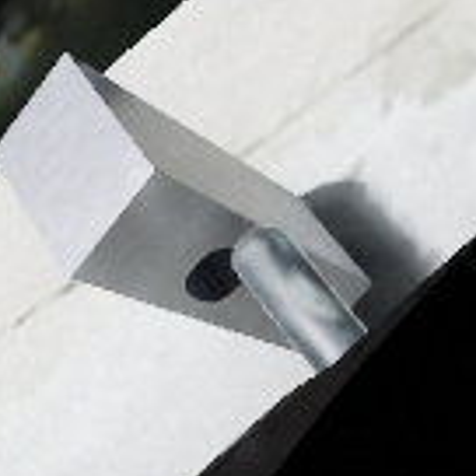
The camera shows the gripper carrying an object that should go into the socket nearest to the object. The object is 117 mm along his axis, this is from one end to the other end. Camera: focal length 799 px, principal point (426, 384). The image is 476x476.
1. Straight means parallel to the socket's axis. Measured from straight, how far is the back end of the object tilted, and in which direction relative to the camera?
14°, away from the camera
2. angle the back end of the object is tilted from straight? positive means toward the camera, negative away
-14°
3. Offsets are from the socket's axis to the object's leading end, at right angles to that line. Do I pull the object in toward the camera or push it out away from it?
Push it out away from the camera, 8.2 mm.
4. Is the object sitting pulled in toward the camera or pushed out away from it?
Pulled in toward the camera, 8.2 mm.
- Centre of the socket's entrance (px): (218, 275)
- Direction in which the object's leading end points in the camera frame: [-0.62, -0.76, 0.20]
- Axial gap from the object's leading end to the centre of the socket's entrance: 5.3 mm
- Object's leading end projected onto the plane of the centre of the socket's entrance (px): (234, 217)
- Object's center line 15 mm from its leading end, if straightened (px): (308, 310)
